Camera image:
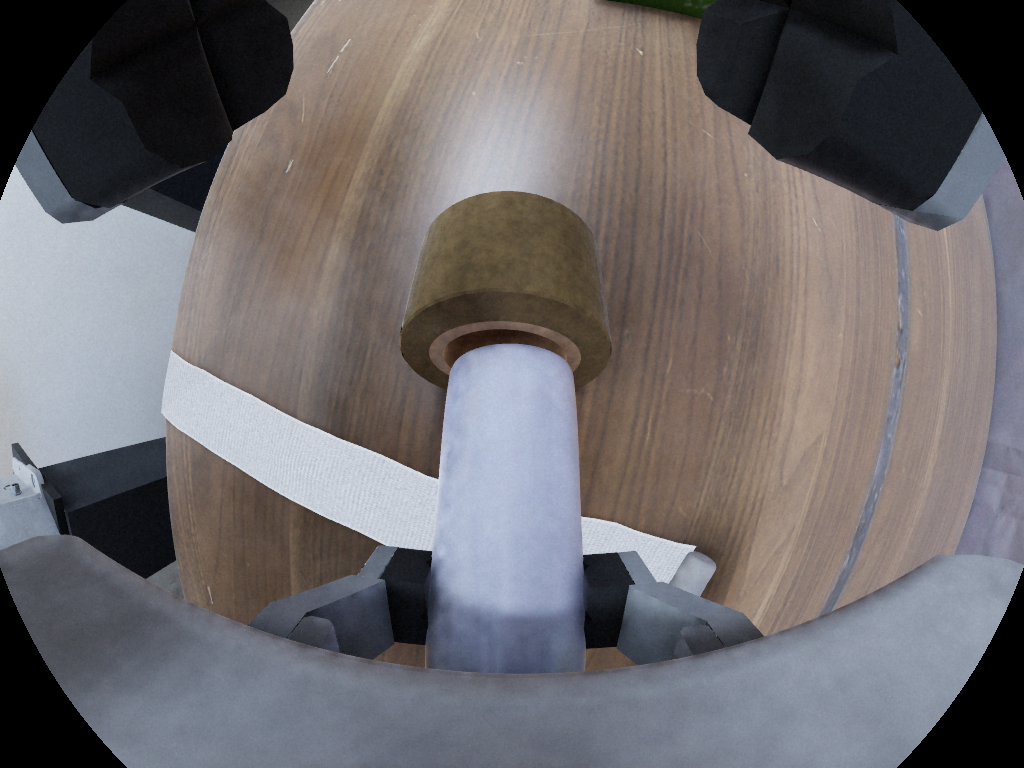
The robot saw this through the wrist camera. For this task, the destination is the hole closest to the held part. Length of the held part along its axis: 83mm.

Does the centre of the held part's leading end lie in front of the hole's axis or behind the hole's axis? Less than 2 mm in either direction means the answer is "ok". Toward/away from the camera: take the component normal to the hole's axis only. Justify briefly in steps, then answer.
Leading end at (511, 374), hole at (504, 359)
Gap along the axis ≈ 4.3 mm
Pushed straight in, it lands at (512, 360)
Its miss has a component of 1.1 px away from the viewer
Scale that way ≈ 1.72 px/mm
Offset = 1.1 / 1.72 = 0.6 mm
Final answer: ok
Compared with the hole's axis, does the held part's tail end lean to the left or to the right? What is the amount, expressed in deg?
Right, 1°
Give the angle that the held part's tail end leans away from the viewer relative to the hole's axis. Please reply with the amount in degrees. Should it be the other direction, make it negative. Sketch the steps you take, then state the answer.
If it were straight, the held part would be seen about 62° from end-on
It's seen about 56° from end-on
Its tail end leans 62 - 56 = 6° toward the viewer, so its leading end points away from the viewer
Final answer: -6
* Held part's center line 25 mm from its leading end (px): (509, 456)
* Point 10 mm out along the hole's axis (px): (503, 390)
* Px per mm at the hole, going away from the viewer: 1.7
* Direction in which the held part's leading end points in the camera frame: [0.02, -0.85, 0.53]
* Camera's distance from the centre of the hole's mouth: 10.9 cm
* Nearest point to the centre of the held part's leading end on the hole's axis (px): (504, 372)
